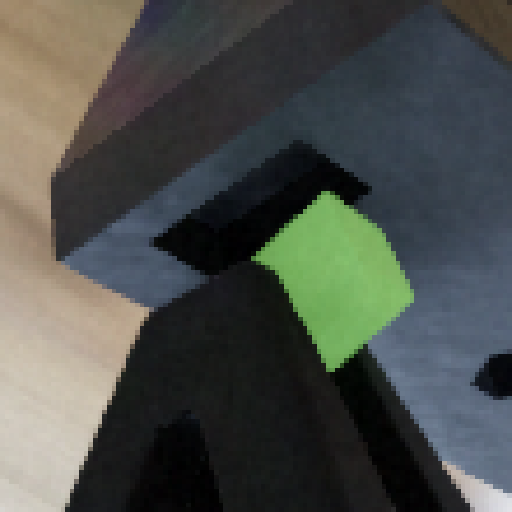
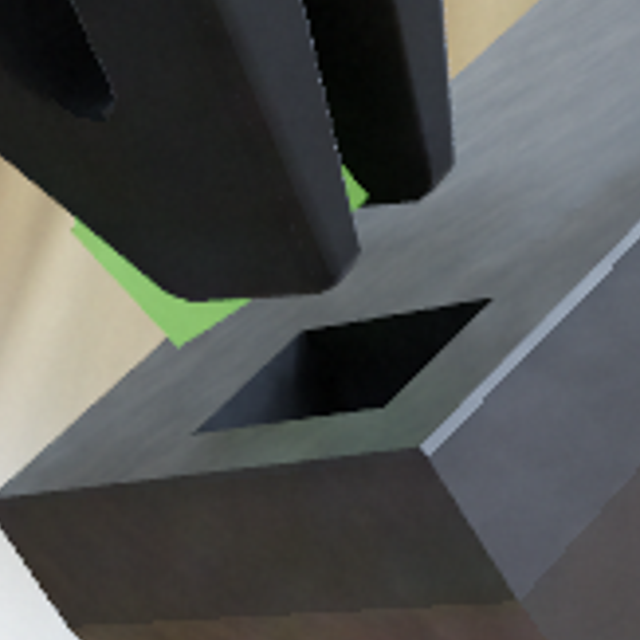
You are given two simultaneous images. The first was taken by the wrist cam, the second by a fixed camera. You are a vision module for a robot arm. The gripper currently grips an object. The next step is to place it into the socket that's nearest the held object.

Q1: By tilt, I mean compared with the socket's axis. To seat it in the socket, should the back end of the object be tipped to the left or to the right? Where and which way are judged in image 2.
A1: right
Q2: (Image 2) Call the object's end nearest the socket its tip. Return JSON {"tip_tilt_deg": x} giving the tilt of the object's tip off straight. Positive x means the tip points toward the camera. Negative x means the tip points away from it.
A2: {"tip_tilt_deg": 9}
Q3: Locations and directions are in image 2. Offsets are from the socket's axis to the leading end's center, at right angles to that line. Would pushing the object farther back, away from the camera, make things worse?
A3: Yes
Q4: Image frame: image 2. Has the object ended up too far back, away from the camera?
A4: Yes
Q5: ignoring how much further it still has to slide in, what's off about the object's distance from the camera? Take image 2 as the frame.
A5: it's too far
